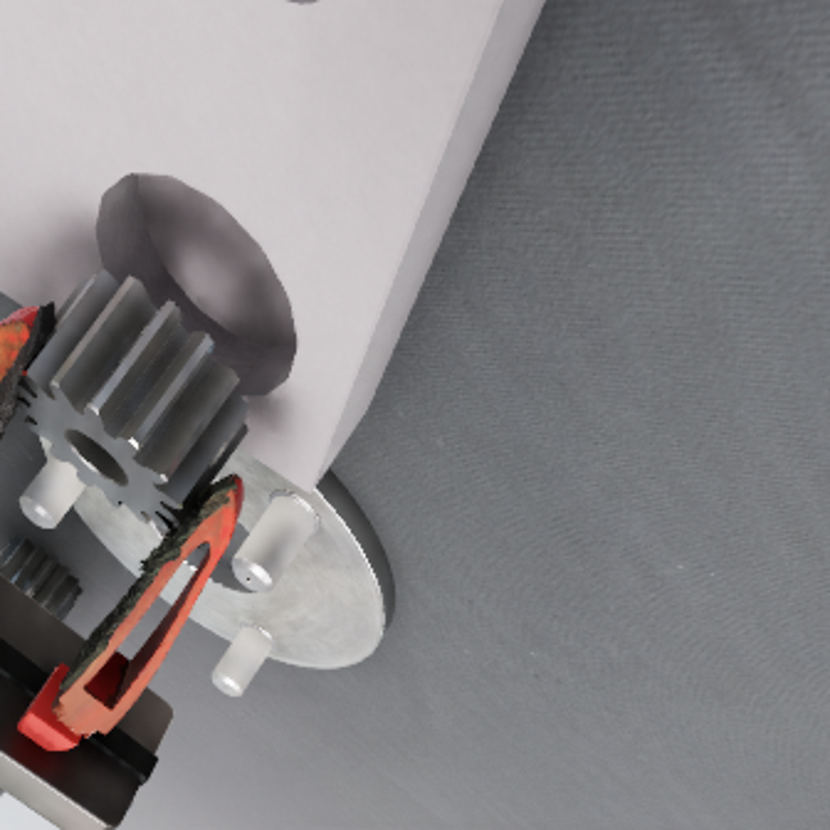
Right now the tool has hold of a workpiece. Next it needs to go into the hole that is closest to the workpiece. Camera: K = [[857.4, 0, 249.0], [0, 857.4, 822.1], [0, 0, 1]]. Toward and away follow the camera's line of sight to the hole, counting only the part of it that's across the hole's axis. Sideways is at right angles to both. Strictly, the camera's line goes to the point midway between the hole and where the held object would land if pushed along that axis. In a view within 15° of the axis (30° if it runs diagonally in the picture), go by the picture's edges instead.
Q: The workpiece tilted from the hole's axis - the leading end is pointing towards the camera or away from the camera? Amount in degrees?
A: towards, 8°

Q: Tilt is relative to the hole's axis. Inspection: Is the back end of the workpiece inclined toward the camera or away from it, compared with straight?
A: The back end is inclined 8° away from the camera.

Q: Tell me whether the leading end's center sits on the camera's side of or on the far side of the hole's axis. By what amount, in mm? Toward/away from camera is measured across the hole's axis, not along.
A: far side, 10.0 mm

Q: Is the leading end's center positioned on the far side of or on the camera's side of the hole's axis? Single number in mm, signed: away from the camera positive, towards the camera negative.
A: 10.0
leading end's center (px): [166, 361]
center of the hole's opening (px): [195, 297]
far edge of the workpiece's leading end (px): [141, 392]
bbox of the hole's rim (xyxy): [96, 173, 295, 396]
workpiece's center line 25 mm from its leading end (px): [96, 457]
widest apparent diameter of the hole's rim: 261 px
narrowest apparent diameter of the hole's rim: 147 px
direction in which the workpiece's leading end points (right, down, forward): [0.56, -0.82, 0.08]
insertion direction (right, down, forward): [0.52, -0.83, 0.21]
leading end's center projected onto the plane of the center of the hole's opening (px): [188, 333]
